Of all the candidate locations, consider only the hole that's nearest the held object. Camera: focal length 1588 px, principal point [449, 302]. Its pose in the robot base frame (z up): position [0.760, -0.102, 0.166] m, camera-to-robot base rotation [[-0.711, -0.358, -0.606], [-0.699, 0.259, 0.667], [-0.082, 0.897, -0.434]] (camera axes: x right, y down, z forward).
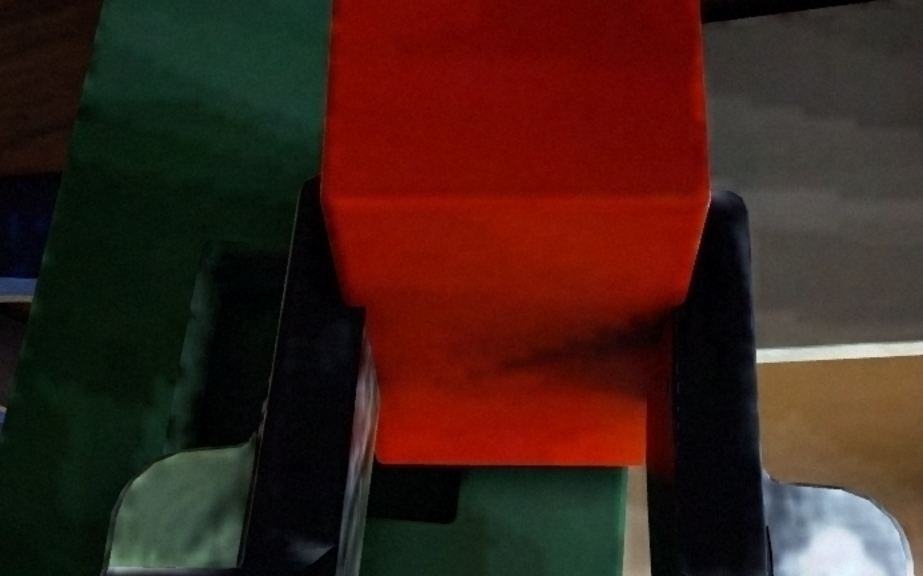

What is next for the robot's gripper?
Roll the held object 5 degrees clockwise, as seen from its back end. Shift the held object 21.5 mm to the left and 3.7 mm further from the camera. Then guide it straight in.
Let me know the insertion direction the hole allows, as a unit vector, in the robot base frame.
[-0.73, 0.69, 0.00]
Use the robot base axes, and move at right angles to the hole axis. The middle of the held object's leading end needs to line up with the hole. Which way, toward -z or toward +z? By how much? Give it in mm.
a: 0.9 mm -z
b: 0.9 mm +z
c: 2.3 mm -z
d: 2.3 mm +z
b
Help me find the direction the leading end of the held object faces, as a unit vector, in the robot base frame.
[-0.72, 0.69, -0.02]
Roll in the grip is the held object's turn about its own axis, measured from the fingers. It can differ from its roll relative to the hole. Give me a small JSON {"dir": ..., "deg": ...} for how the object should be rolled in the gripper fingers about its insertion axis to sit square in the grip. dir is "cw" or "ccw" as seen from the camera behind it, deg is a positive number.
{"dir": "cw", "deg": 3}
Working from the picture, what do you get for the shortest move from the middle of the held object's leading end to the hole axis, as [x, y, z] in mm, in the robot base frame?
[15.0, 15.9, 0.9]
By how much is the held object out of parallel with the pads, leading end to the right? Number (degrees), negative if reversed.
0
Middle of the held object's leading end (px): [511, 345]
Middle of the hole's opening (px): [323, 373]
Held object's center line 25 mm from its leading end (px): [512, 243]
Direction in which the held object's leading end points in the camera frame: [0.03, 0.42, 0.91]
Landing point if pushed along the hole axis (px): [511, 377]
